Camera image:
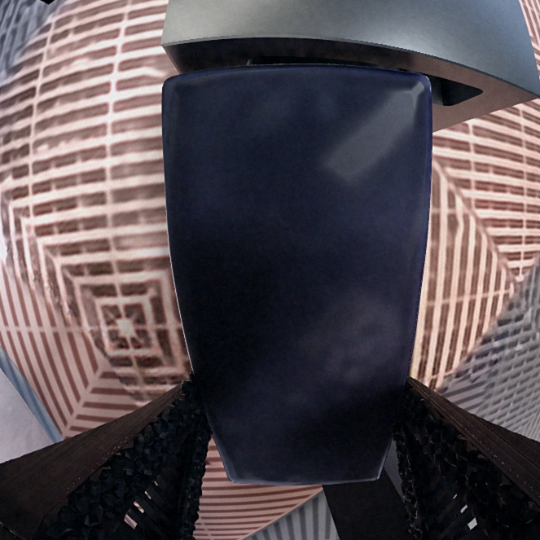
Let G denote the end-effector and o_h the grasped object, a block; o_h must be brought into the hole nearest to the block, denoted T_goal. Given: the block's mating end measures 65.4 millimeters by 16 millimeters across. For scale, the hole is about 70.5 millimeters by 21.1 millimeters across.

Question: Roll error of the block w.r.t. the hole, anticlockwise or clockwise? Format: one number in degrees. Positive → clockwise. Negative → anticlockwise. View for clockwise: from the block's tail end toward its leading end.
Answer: -7.6

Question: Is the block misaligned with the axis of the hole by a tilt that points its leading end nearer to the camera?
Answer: yes

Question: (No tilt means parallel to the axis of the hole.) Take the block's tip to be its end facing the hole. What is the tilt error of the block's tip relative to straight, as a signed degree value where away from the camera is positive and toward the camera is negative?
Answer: -5.8°

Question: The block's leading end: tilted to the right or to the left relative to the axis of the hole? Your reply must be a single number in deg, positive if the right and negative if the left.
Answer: 1.2

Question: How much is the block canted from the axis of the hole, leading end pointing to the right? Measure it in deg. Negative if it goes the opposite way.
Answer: 1.2

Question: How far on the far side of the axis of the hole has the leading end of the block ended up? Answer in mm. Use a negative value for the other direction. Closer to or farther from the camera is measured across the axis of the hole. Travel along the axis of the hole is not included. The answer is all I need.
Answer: -14.2

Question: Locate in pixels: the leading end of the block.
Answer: (294, 69)

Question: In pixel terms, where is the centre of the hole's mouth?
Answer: (371, 80)

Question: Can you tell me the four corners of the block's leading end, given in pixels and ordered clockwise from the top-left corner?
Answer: (161, 74), (429, 69), (408, 85), (184, 88)

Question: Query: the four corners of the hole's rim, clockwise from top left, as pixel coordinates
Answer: (245, 56), (487, 91), (450, 107), (248, 88)

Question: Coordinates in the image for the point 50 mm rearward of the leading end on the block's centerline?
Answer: (297, 262)

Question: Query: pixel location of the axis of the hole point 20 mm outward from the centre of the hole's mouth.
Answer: (374, 143)

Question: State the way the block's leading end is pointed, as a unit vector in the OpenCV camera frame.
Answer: [-0.01, -0.95, -0.32]

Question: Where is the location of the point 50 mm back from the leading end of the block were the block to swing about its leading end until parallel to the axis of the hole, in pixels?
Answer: (298, 267)

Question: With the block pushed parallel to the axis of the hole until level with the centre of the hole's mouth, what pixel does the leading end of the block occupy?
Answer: (294, 60)
